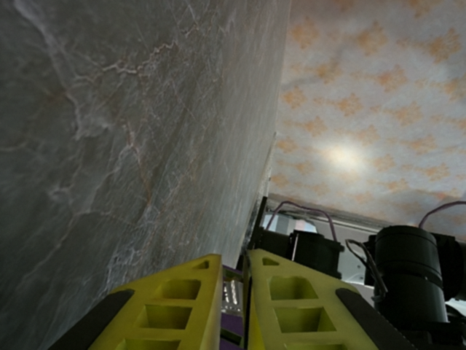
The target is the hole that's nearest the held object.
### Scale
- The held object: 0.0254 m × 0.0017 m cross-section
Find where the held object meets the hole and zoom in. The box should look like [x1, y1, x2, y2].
[200, 210, 340, 350]
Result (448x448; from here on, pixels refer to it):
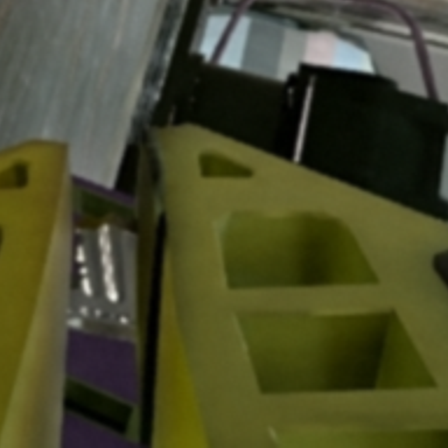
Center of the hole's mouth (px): [65, 392]
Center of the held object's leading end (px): [118, 333]
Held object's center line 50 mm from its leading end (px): [110, 223]
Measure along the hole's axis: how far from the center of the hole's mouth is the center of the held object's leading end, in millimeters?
Hard to tell from nearly end-on: roughly 54 to 77 mm. A look from the side would help.
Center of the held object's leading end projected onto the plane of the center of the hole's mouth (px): [120, 427]
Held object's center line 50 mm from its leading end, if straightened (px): [115, 194]
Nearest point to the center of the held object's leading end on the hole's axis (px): [44, 289]
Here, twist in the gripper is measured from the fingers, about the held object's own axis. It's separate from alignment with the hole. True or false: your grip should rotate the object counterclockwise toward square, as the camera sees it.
True
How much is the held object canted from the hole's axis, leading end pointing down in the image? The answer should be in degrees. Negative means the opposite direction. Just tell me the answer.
-4
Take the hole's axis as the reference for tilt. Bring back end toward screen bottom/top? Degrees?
Toward screen top, 4°
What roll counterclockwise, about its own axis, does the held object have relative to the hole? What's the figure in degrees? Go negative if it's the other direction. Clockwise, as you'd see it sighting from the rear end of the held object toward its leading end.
+12
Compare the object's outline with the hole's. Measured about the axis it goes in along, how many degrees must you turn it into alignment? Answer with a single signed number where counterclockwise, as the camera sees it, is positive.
-12 degrees
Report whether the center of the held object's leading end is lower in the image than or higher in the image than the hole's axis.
Lower
